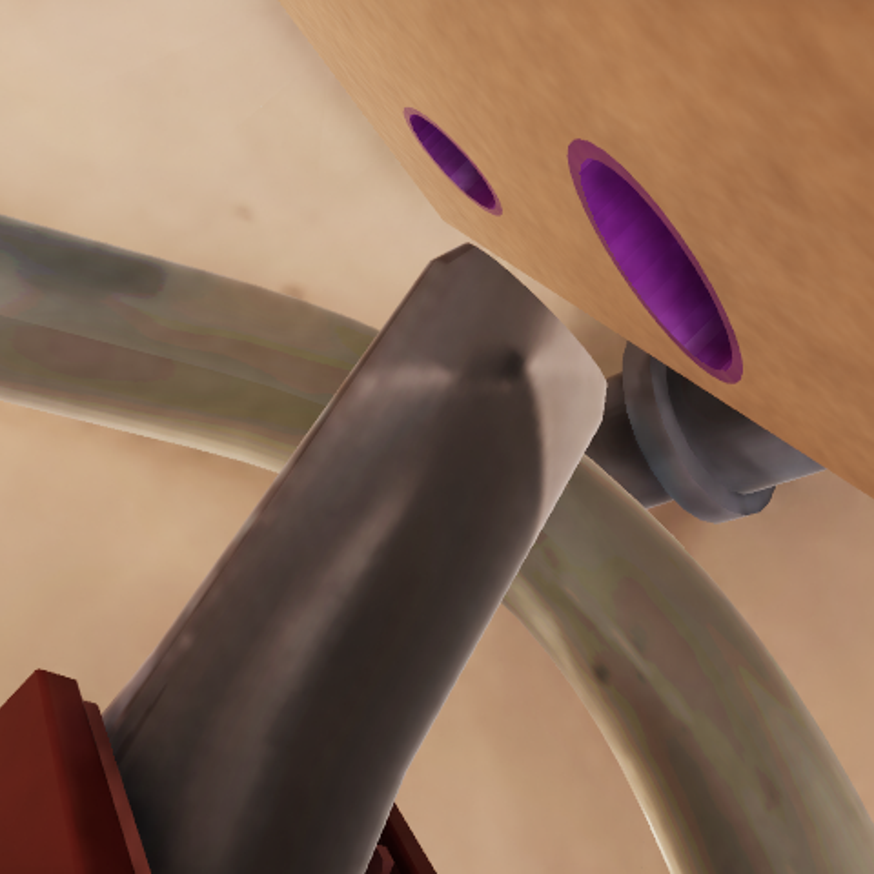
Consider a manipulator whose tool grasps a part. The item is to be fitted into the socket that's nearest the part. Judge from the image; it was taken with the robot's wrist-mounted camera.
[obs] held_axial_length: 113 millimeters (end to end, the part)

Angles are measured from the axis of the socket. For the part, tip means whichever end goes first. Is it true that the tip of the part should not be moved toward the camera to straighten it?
No
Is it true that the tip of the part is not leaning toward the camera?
Yes
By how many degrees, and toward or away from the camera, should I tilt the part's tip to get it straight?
5 degrees, toward the camera.
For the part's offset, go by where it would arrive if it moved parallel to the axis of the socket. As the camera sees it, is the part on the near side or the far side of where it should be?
the near side
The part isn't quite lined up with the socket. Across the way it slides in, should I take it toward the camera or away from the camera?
away
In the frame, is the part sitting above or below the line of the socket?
Above
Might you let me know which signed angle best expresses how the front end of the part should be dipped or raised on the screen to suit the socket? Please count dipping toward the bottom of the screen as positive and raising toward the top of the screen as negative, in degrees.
+13°
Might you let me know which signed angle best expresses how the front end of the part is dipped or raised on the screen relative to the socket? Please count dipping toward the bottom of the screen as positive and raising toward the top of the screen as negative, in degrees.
-13°
